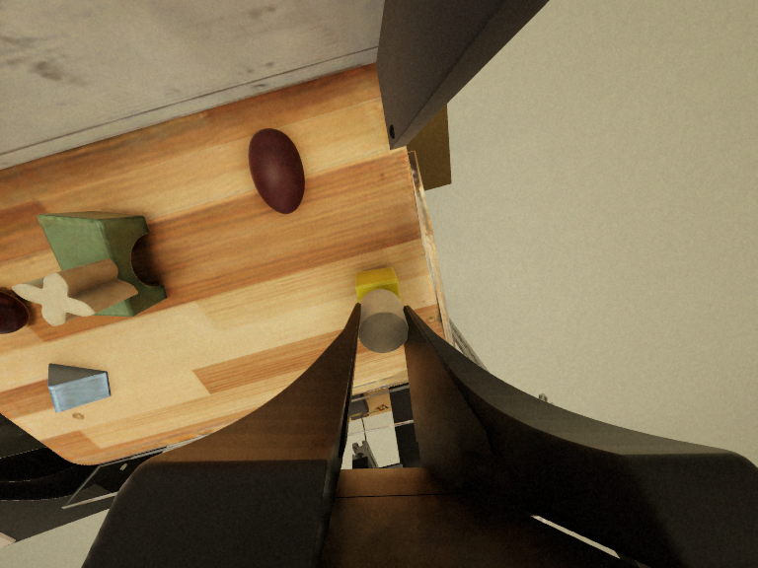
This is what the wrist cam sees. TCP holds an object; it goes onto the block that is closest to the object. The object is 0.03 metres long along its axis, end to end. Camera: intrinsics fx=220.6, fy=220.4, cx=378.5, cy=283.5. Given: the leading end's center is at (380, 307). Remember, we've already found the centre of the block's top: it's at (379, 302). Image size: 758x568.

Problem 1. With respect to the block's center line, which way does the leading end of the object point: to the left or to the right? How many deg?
1° right

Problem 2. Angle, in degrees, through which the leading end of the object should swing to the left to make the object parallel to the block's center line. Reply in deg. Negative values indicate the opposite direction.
1

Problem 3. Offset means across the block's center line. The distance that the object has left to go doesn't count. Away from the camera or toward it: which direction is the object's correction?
Toward the camera.

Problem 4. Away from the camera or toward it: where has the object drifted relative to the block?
Away from it

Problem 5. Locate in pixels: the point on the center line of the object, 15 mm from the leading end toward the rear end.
(381, 319)

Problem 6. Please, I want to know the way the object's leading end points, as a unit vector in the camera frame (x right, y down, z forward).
[-0.06, -0.39, 0.92]

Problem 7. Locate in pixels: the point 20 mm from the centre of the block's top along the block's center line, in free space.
(382, 316)

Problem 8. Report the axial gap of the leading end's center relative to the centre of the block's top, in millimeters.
2.4

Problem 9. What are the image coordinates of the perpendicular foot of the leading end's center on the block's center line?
(379, 303)

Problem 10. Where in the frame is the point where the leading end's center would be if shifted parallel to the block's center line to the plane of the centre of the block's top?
(379, 306)

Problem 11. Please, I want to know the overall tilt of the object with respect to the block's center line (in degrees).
2
